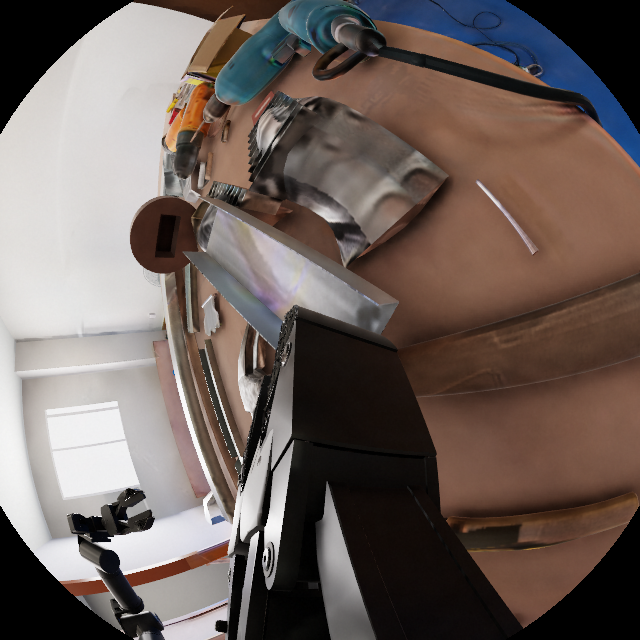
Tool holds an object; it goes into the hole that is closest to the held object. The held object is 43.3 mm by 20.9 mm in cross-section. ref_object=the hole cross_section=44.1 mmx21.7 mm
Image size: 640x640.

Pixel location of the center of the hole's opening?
[167, 236]
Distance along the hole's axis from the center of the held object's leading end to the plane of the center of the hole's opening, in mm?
Can't tell exactly from nearly end-on: probably 55 to 84 mm. A side view would help.
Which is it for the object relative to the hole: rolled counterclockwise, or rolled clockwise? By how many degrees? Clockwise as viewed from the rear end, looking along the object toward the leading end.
clockwise, 1°
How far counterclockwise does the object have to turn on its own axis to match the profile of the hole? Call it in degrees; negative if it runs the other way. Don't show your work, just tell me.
1
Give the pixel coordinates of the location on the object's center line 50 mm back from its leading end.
[232, 249]
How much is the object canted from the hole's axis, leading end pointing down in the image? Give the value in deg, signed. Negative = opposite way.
-9
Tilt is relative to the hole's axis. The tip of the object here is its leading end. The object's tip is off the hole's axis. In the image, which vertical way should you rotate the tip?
Down
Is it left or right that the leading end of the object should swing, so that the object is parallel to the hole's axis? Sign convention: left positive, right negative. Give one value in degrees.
-5
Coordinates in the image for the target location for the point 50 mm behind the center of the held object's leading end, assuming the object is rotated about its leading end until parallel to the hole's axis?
[224, 240]
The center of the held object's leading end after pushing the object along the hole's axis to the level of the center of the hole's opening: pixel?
[181, 212]
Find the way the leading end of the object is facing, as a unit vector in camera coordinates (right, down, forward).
[-0.70, -0.55, 0.46]
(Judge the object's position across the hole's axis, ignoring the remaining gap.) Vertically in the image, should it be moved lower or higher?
Lower
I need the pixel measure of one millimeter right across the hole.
1.0
